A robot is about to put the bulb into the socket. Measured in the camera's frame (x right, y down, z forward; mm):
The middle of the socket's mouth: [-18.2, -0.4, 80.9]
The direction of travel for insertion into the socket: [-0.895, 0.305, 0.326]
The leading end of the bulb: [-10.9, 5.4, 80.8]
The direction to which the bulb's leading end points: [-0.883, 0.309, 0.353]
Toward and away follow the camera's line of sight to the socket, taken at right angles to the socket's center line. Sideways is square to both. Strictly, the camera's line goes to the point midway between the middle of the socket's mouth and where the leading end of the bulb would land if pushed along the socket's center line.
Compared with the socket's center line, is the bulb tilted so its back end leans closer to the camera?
Yes

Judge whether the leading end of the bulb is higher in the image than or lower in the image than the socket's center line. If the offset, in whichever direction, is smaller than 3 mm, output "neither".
Lower

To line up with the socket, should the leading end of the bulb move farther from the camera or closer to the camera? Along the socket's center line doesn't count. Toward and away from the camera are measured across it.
Closer

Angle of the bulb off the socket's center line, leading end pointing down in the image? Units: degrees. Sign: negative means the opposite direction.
+1
